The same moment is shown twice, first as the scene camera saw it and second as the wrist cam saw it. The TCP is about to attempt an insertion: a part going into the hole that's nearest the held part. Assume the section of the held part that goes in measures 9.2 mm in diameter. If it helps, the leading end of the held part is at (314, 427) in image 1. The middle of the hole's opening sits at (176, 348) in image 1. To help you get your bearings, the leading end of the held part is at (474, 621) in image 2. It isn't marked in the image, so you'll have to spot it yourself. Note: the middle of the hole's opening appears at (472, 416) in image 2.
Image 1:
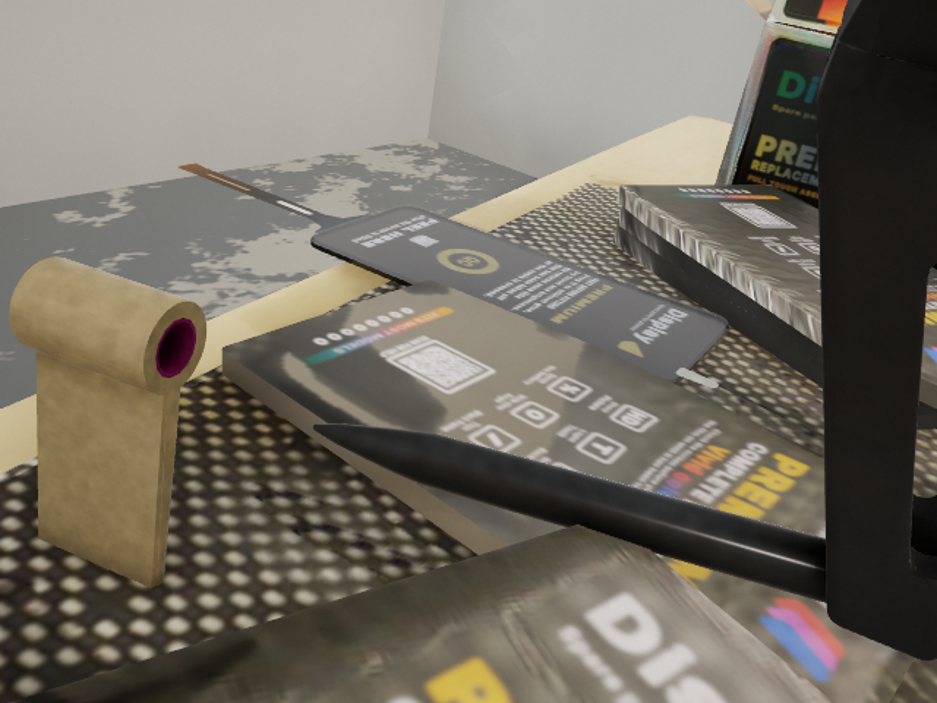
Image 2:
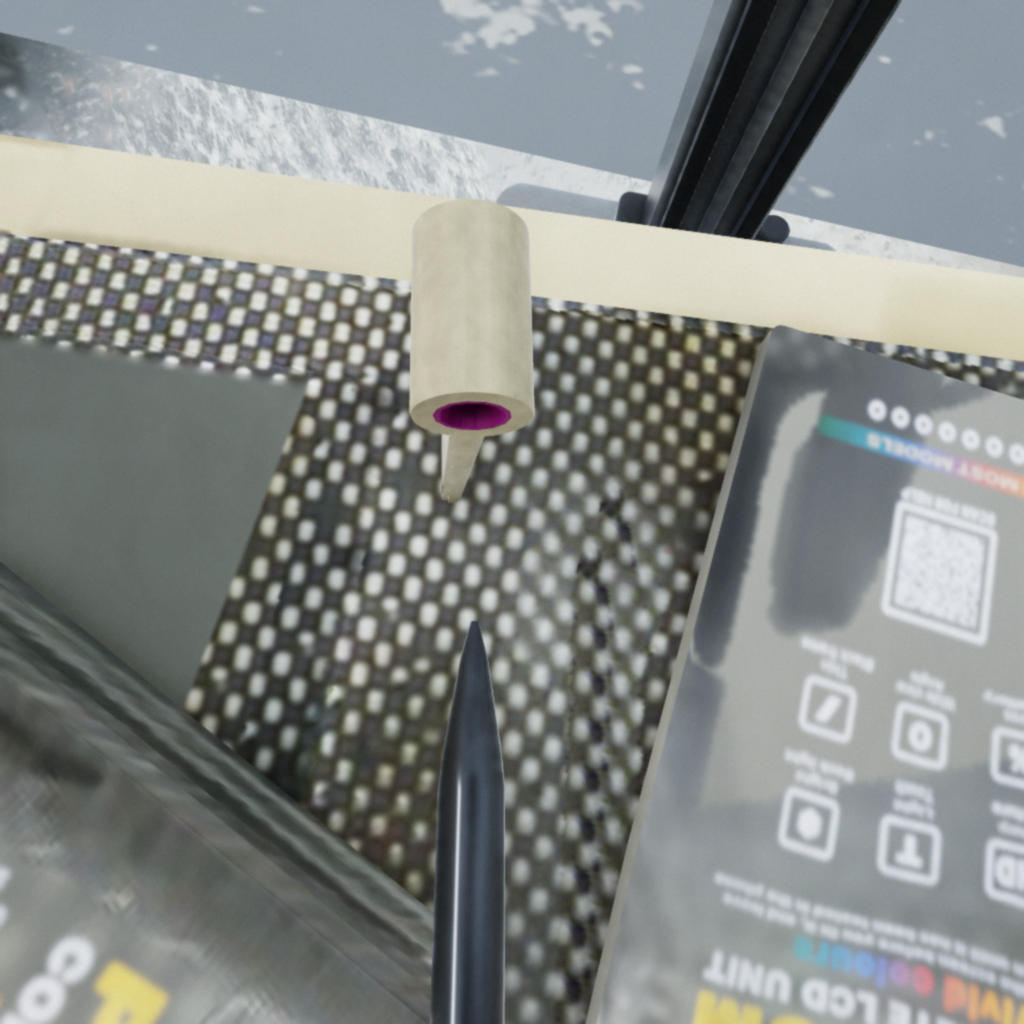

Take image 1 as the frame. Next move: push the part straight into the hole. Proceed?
Not yet. Tilt the part's rear end 4° down in the image and 5° farther from the camera, pivoting on its leading end. Move the part 5.0 mm up in the image and 3.7 mm closer to the camera. Then guide it straight in.
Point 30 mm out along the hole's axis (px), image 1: (318, 398)
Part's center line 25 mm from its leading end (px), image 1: (441, 462)
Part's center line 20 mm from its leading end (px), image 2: (471, 767)
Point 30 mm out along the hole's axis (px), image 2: (474, 621)
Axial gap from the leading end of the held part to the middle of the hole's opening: 29.6 mm
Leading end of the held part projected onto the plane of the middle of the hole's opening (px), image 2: (473, 431)
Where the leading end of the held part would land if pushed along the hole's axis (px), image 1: (176, 377)
